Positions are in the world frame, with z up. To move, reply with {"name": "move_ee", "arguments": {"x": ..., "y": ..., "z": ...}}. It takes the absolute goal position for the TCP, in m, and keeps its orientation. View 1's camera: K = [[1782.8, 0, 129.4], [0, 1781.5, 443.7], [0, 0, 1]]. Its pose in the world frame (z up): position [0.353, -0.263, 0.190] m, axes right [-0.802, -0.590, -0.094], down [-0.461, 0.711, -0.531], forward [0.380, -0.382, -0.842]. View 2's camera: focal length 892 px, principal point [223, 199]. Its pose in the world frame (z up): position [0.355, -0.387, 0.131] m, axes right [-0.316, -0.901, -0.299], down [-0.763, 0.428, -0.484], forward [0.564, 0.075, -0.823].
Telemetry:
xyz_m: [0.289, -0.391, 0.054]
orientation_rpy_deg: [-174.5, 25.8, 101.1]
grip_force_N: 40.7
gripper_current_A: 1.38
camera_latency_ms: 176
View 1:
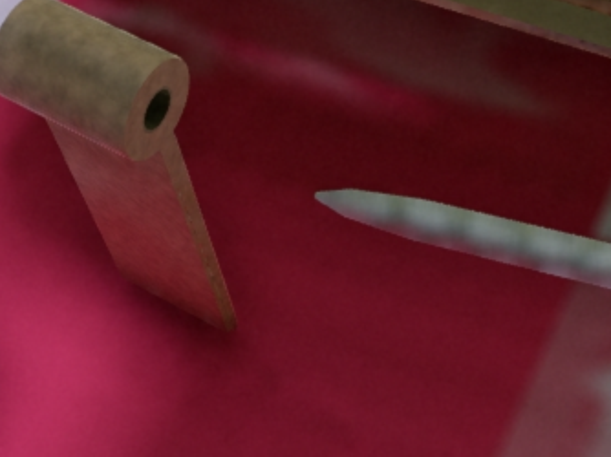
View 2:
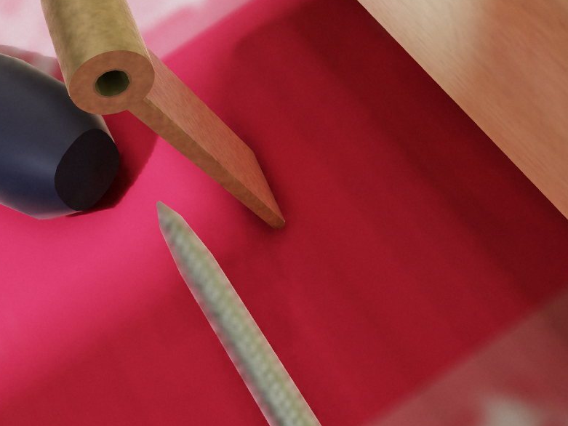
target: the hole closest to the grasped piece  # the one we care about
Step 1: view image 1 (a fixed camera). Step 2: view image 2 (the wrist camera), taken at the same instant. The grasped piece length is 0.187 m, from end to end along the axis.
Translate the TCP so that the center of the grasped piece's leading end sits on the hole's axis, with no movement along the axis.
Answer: {"name": "move_ee", "arguments": {"x": 0.289, "y": -0.391, "z": 0.056}}
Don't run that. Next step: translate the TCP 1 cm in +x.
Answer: {"name": "move_ee", "arguments": {"x": 0.299, "y": -0.391, "z": 0.054}}
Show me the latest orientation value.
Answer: [-174.5, 25.8, 101.1]
